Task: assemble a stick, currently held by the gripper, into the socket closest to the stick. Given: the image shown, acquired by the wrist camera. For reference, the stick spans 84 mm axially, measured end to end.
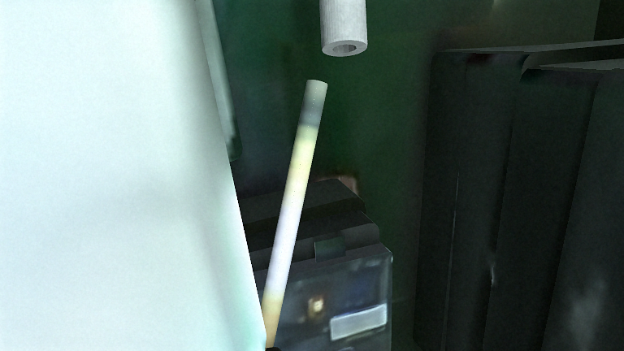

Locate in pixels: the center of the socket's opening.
(344, 48)
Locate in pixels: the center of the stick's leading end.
(317, 82)
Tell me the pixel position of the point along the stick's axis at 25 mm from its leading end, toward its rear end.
(295, 190)
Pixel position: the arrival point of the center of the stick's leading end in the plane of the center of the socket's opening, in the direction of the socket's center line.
(315, 43)
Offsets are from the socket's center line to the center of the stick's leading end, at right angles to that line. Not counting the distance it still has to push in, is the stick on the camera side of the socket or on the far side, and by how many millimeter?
On the camera side, 4.4 mm.
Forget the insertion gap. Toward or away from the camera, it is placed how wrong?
Too much toward the camera
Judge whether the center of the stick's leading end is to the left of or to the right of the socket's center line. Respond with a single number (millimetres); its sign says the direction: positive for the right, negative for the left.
-6.6
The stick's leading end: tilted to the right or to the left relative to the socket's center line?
Right
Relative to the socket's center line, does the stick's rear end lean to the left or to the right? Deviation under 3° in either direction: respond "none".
Left
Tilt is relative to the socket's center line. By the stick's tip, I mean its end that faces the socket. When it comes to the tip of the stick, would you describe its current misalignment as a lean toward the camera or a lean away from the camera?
Toward
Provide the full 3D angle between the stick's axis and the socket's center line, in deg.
15
